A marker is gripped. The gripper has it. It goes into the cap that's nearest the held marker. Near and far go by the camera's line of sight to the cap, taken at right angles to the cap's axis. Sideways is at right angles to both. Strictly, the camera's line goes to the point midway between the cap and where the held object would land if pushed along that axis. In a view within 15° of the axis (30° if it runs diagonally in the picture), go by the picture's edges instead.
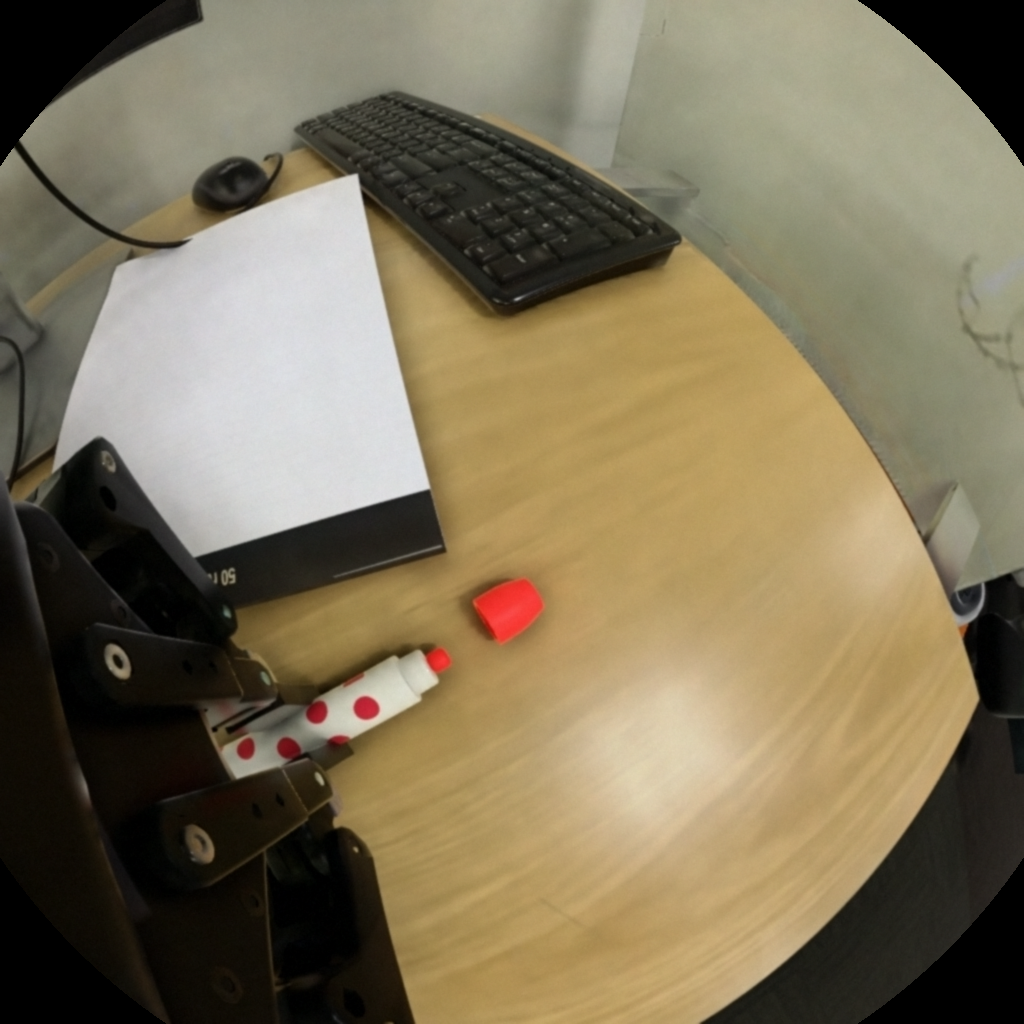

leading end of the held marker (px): (447, 654)
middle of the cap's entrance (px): (486, 622)
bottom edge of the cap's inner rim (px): (497, 639)
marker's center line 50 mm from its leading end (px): (320, 725)
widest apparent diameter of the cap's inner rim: 40 px
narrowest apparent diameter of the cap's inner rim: 3 px
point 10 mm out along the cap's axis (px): (460, 638)
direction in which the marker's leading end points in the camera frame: [0.84, -0.48, 0.27]
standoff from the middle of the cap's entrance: 16.5 mm
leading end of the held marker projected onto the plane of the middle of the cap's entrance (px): (491, 628)
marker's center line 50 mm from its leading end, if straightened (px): (320, 725)
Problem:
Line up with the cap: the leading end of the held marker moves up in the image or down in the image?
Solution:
up
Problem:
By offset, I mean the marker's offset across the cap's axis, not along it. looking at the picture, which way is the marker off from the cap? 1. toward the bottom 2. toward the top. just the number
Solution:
1
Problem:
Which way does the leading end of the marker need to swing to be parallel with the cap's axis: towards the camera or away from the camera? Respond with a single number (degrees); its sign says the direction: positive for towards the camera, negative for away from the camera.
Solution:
0
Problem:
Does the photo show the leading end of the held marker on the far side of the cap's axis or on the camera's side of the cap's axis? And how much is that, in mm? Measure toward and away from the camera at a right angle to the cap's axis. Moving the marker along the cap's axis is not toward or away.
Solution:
Hard to tell from this view: somewhere between 12.0 mm to the camera's side and 4.0 mm to the far side. A closer look or another angle would help.
